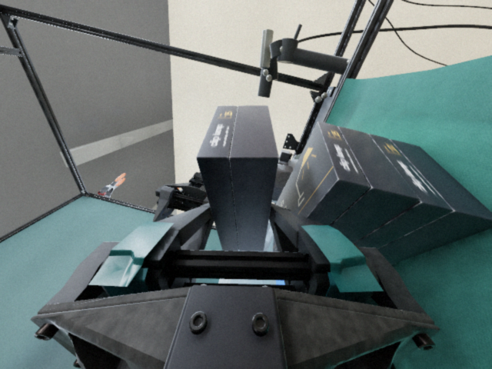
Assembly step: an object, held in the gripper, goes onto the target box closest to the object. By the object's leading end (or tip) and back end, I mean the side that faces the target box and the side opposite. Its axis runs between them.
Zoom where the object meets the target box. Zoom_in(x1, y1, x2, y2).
zoom_in(140, 80, 390, 330)
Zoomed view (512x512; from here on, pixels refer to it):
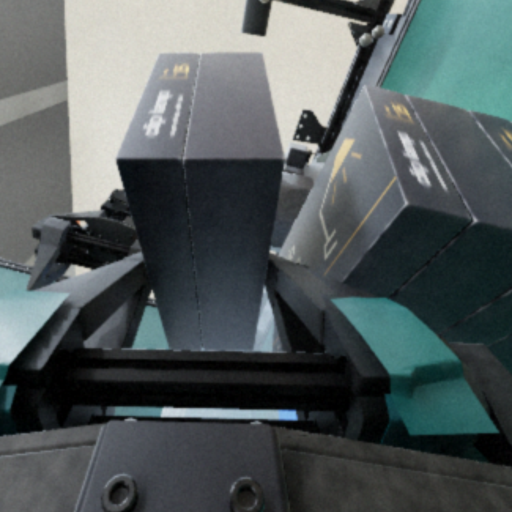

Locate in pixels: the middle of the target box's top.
(312, 241)

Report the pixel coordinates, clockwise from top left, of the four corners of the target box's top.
(364, 83), (405, 203), (269, 368), (277, 255)

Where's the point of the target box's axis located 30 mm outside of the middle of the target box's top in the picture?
(259, 227)

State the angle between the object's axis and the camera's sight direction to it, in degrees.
84

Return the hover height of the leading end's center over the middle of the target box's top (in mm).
32.2

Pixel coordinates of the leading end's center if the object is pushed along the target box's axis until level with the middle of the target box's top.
(315, 232)

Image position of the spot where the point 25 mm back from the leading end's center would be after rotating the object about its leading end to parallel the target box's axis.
(213, 206)

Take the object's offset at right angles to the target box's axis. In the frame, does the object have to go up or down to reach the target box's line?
It has to go down in the frame.

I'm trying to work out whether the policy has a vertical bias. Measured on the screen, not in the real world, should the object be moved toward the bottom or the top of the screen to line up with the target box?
Bottom

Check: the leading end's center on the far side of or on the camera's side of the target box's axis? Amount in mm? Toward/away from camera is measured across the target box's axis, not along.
Unclear from this view: somewhere between 5.0 mm to the camera's side and 8.0 mm to the far side. I'd look again from closer, or from another side.

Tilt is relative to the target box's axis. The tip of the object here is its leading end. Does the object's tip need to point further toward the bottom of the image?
Yes

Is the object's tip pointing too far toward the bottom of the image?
No

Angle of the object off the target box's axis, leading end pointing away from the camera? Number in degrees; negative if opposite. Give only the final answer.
-1
